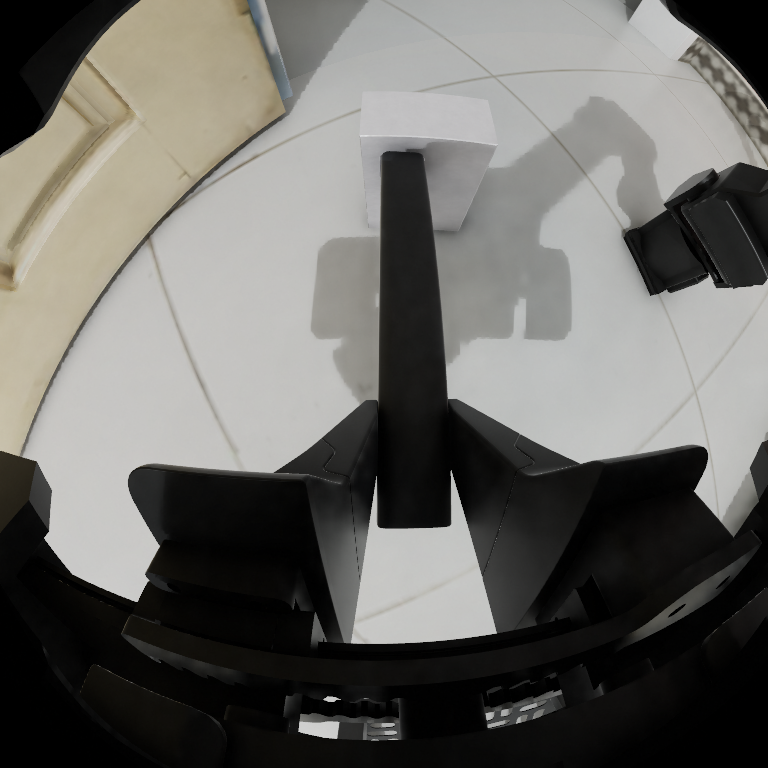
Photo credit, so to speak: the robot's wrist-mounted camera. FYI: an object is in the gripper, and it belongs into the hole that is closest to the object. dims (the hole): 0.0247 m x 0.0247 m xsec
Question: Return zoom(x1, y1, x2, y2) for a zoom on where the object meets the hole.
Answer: zoom(280, 90, 510, 320)
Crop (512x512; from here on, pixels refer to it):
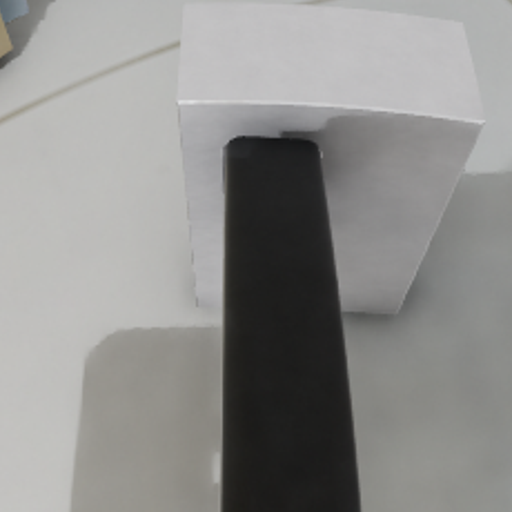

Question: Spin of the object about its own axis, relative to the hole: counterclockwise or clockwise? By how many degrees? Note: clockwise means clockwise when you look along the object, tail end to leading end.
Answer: clockwise, 2 deg

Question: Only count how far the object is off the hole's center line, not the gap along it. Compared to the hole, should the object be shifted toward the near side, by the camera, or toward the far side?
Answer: Toward the far side, 5.6 mm.

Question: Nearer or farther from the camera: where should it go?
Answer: farther

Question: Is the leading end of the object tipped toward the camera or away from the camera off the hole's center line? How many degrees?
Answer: away, 17 deg

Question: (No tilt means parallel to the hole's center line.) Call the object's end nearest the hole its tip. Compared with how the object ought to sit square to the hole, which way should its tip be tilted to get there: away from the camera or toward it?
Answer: Toward it

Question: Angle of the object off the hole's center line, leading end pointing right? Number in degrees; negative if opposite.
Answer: -1

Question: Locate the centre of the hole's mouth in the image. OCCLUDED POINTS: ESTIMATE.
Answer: (270, 172)

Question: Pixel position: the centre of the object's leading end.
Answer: (270, 172)

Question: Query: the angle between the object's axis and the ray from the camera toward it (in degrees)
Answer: 34 deg

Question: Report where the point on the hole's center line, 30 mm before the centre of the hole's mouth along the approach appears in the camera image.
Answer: (271, 267)

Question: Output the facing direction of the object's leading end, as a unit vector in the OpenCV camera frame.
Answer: [0.00, -0.95, 0.32]

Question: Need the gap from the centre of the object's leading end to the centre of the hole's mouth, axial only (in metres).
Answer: 0.0046 m

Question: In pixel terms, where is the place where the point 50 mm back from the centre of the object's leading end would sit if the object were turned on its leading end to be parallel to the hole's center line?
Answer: (272, 347)

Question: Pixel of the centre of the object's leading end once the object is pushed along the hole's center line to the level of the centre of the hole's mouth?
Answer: (270, 159)
